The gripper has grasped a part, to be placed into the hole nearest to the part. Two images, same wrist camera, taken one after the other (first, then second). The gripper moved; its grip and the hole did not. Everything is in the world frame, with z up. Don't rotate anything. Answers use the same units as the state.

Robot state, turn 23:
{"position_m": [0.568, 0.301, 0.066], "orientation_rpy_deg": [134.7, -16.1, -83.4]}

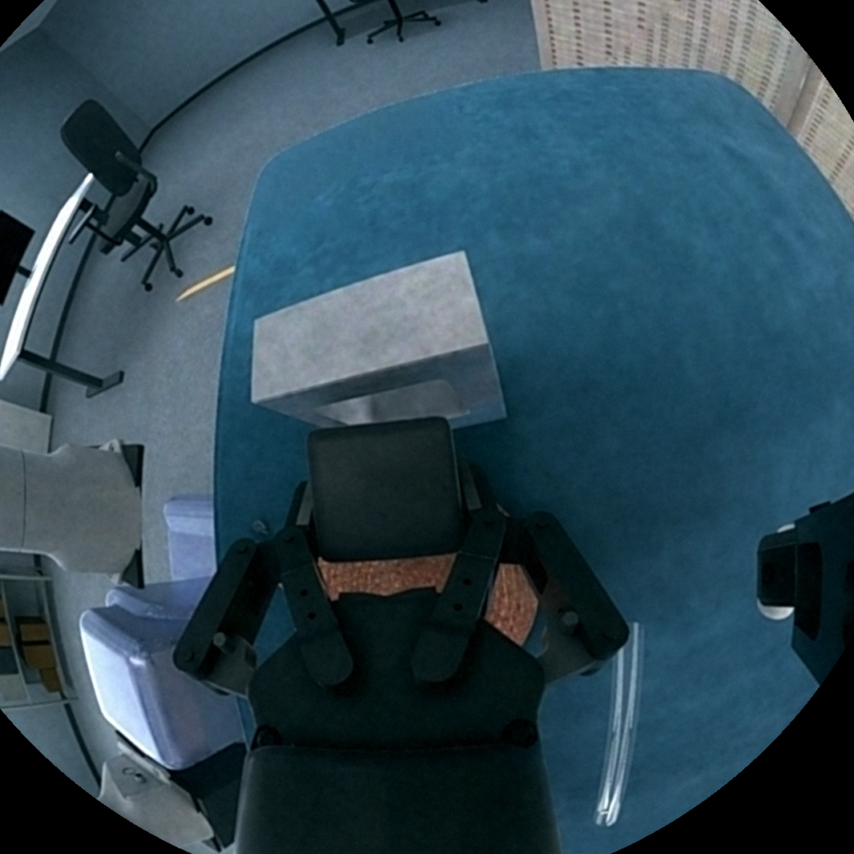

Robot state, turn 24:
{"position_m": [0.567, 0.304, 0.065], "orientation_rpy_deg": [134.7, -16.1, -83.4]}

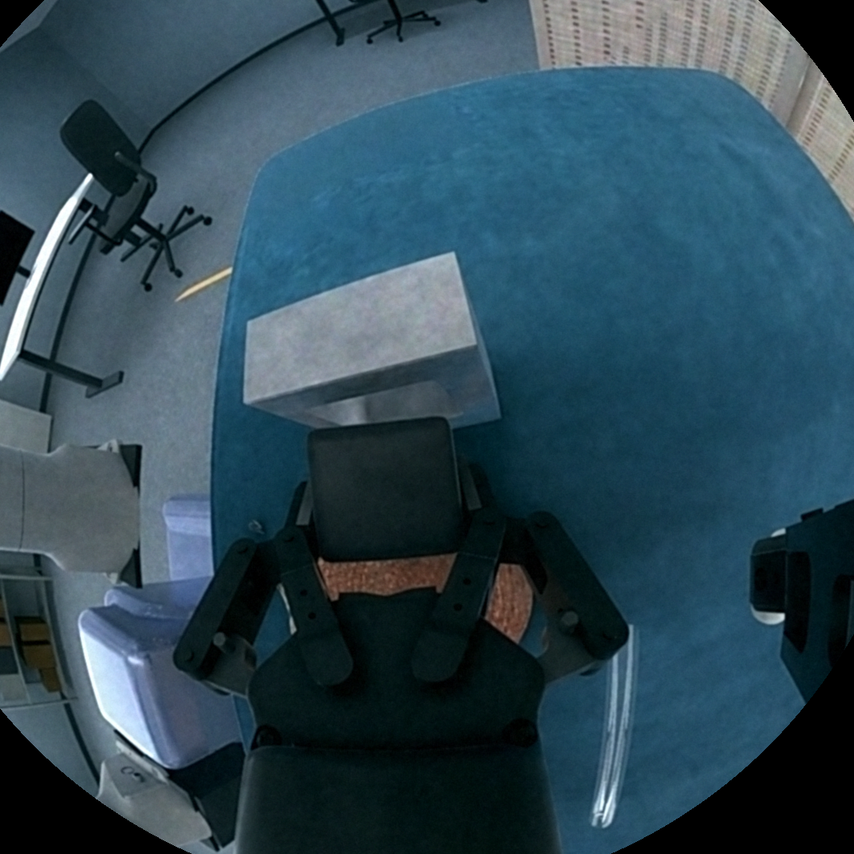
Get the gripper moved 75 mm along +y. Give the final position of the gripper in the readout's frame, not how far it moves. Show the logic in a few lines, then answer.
Now at [0.567, 0.304, 0.065]
Move by [0.000, 0.075, 0.000]
x: 0.567 + 0.000 = 0.567
y: 0.304 + 0.075 = 0.379
z: 0.065 + 0.000 = 0.065
=> [0.567, 0.379, 0.065]
